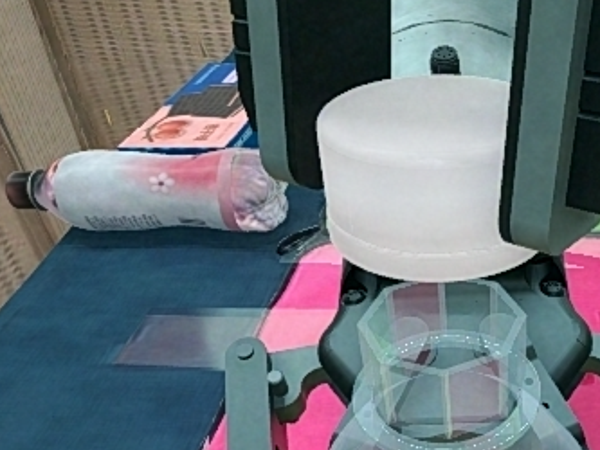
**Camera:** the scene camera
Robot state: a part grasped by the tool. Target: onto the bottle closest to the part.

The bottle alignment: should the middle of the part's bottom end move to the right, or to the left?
left
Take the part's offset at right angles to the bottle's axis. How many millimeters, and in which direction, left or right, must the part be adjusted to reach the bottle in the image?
0.7 mm, left
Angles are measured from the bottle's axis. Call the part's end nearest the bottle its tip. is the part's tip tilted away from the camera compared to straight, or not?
no
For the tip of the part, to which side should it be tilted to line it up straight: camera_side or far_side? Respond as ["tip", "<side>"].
["tip", "far_side"]
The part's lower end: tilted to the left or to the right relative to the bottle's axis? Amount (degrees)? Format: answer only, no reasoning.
left, 1°
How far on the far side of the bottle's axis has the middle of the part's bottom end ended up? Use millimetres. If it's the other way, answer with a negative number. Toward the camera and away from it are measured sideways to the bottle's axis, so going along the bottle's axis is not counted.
1.4
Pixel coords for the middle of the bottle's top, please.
(442, 319)
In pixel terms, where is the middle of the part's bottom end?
(441, 224)
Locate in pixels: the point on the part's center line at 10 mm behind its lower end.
(438, 159)
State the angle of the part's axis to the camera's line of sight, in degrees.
62°
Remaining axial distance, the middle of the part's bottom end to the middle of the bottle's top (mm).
16.3 mm
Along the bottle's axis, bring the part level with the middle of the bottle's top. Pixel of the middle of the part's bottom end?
(446, 313)
